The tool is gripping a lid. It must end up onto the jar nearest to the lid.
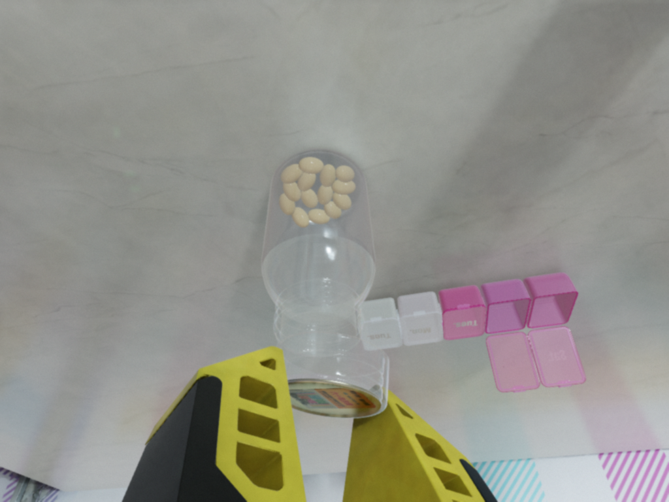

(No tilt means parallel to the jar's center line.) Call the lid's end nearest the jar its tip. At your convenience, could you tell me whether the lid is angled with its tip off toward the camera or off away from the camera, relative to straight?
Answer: Toward

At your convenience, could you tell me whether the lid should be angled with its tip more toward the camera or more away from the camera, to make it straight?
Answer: Away

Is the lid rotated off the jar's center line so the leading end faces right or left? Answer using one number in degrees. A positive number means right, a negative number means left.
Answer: +8.0

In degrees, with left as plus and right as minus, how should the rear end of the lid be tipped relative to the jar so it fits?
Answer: -8.0°

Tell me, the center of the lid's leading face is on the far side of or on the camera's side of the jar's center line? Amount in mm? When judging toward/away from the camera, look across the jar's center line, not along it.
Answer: Camera's side, 11.5 mm

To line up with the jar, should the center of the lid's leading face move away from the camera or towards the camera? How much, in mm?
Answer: Away, 11.5 mm

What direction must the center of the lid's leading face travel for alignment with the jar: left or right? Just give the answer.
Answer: Left

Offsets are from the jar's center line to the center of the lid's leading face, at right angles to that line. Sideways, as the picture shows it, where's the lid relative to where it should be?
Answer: Too far right
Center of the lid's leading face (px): (332, 356)
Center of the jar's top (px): (318, 336)
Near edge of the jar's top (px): (317, 311)
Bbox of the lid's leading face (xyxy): [276, 331, 389, 377]
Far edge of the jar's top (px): (319, 357)
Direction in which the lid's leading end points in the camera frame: [0.12, -0.80, 0.59]
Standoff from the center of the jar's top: 14.9 mm
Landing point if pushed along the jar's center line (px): (331, 319)
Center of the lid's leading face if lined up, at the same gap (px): (318, 372)
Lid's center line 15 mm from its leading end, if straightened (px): (333, 399)
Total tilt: 9.9 degrees
